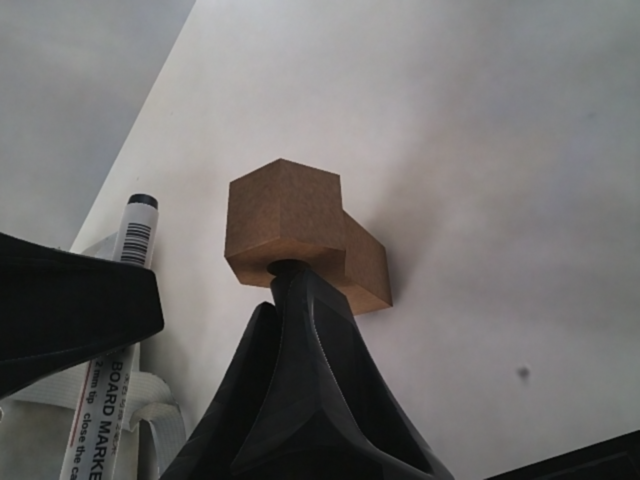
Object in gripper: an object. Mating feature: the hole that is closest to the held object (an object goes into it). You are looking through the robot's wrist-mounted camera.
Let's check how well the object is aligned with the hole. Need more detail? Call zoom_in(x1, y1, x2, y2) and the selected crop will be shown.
zoom_in(240, 240, 340, 340)
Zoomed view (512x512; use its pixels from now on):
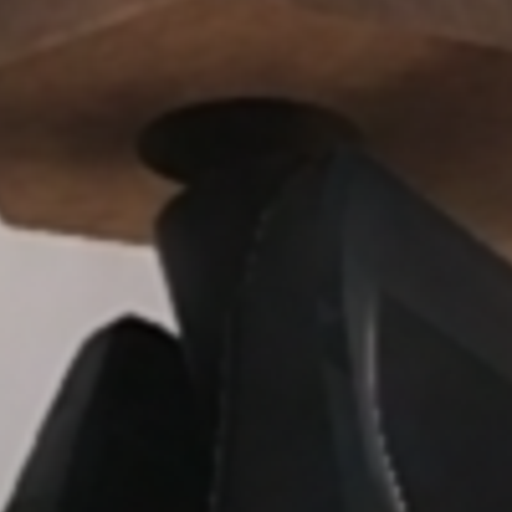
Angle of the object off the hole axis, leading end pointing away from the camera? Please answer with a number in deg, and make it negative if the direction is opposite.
4
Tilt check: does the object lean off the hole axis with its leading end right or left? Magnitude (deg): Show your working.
Leading end at [250, 205]
10 mm back along its center line: [288, 331]
If it were straight, that would be at [251, 340]
The difference has a component of 37.2 px right
At about 14.59 px/mm, that's 37.2 / 14.59 = 2.5 mm
Its back end leans asin(2.5 / 10) = 14° that way, so its leading end points left
Final answer: Left, 14°
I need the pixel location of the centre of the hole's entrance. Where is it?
[251, 147]
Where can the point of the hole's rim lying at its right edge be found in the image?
[366, 145]
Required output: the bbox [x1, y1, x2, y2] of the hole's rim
[134, 97, 365, 193]
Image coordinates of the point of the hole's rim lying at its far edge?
[251, 193]
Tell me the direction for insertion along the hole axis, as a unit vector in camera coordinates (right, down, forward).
[-0.04, -0.88, 0.47]
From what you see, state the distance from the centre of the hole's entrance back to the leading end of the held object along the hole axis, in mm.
4.6 mm
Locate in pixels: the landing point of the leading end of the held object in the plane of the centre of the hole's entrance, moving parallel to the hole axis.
[249, 147]
